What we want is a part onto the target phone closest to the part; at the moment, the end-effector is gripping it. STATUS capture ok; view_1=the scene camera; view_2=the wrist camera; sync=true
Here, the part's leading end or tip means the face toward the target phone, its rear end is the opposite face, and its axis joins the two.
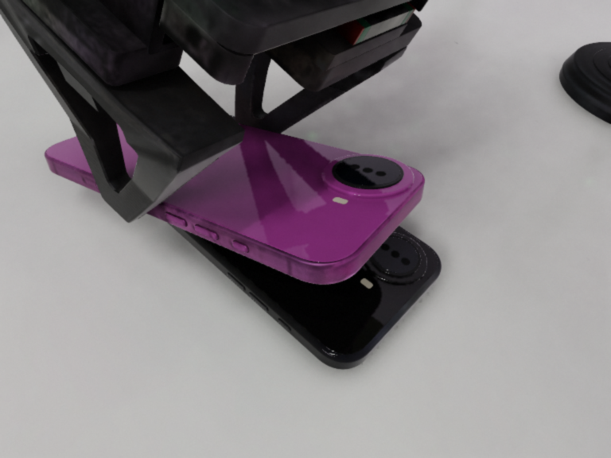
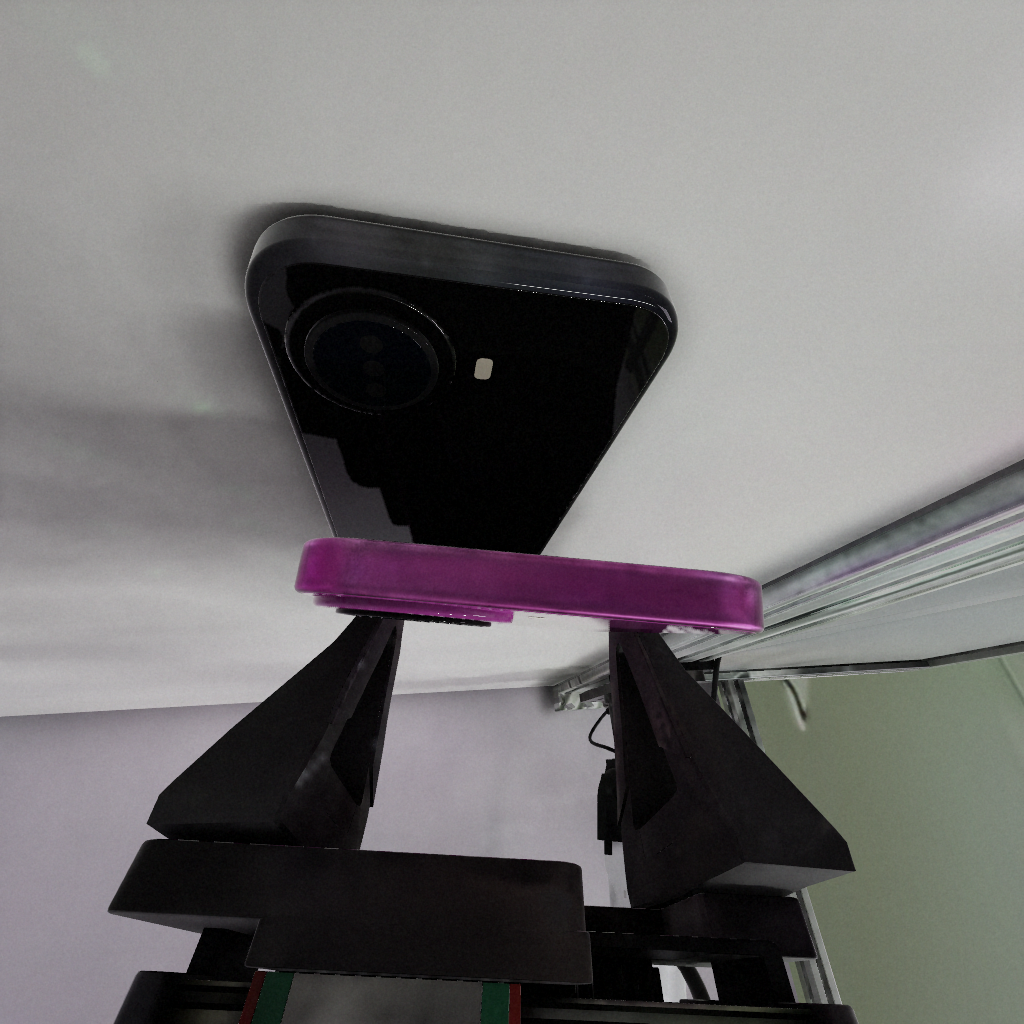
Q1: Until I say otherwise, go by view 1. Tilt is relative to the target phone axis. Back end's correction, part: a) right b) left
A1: a
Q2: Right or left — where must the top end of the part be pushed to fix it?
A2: It must be pushed to the right.
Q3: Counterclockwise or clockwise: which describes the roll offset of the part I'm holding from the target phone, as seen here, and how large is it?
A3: Counterclockwise, 8°.
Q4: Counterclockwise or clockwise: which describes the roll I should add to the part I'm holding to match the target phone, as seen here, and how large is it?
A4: Clockwise, 8°.
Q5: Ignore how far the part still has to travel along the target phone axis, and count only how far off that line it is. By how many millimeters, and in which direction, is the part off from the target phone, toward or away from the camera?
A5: 4.9 mm toward the camera
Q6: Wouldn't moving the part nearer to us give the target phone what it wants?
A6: No
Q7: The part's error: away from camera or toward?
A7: Toward the camera.
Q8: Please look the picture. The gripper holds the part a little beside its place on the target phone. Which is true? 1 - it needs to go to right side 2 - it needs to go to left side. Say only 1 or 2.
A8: 1
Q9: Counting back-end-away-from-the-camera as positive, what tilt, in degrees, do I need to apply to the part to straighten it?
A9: -15 degrees
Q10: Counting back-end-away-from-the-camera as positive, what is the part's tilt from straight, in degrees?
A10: 15 degrees
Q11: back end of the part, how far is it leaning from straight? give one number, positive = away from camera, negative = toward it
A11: +15°
